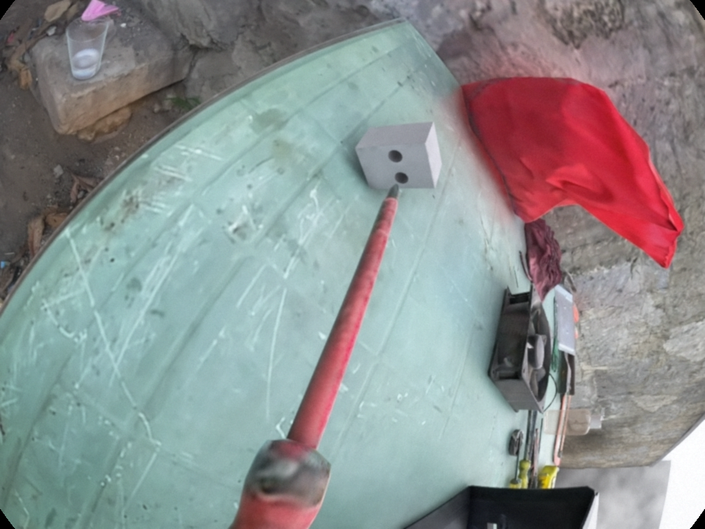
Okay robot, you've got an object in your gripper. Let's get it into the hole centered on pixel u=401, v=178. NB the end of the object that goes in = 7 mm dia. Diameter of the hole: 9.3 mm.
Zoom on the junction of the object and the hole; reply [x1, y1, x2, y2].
[360, 120, 470, 230]
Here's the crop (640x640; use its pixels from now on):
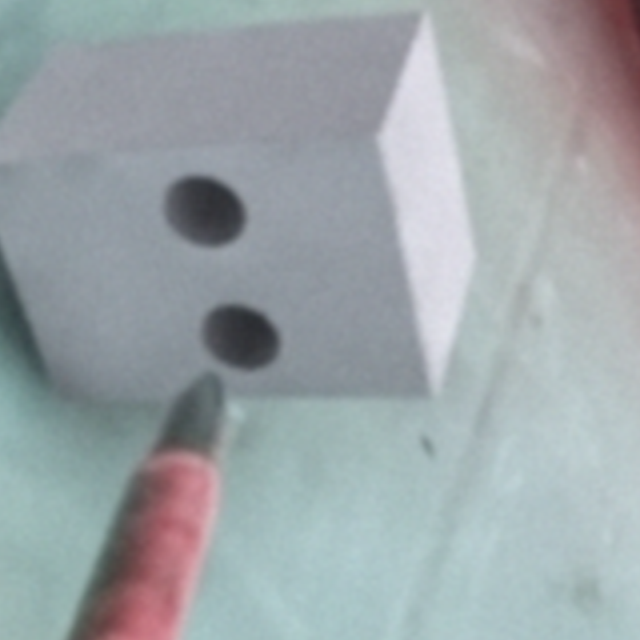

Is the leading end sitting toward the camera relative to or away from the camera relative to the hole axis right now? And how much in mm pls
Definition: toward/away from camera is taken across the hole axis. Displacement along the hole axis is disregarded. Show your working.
Leading end at [208, 384], hole at [240, 337]
Gap along the axis ≈ 18.6 mm
Pushed straight in, it lands at [253, 281]
Its miss has a component of 56.7 px toward the camera
Scale that way ≈ 7.0 px/mm
Offset = 56.7 / 7.0 = 8.1 mm
Final answer: toward, 8.1 mm

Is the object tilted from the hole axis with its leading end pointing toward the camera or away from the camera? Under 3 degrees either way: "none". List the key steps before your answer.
Leading end at [208, 384]
30 mm back along its center line: [156, 534]
If it were straight, that would be at [118, 588]
The difference has a component of 57.1 px toward the camera
At about 7.64 px/mm, that's 57.1 / 7.64 = 7.5 mm
Its rear end leans asin(7.5 / 30) = 14° that way, so its leading end points away from the camera
Final answer: away

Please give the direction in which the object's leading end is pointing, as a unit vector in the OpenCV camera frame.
[0.27, -0.65, 0.72]

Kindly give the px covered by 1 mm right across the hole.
9.0
